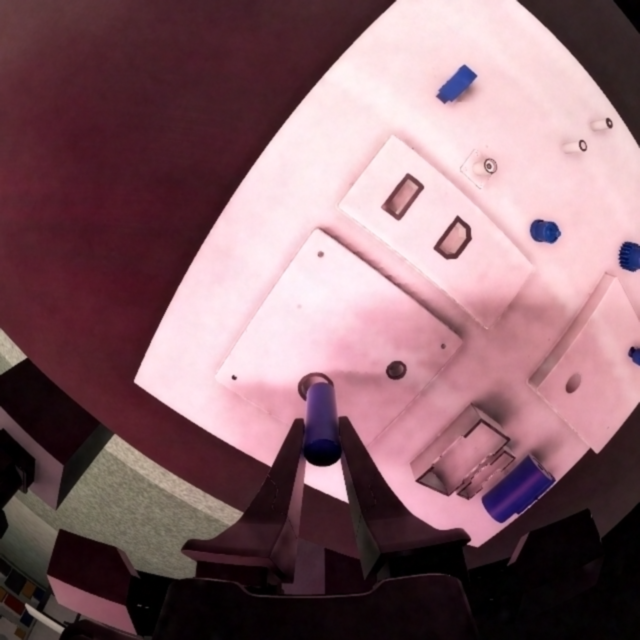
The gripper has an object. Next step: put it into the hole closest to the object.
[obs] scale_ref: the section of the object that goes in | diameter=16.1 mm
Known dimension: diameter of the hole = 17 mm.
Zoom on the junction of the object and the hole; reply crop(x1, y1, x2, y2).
crop(260, 340, 400, 480)
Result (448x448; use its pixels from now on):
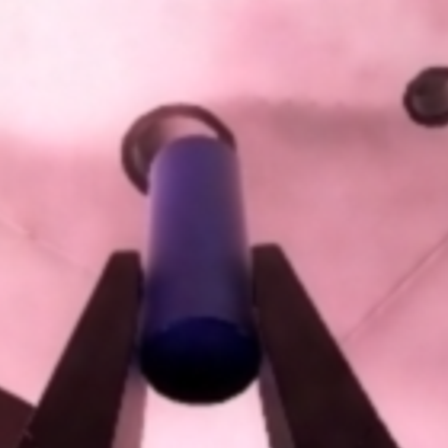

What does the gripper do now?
Move the object 3.3 mm to the left and 6.3 mm away from the viewer. Then slide it straight in.
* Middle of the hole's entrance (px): [178, 156]
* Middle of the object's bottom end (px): [196, 174]
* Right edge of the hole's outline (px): [224, 156]
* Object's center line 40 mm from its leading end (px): [198, 319]
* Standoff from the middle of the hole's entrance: 16.8 mm
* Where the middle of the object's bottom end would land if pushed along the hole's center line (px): [196, 127]
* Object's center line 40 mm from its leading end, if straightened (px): [197, 322]
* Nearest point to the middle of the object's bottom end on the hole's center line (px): [177, 204]
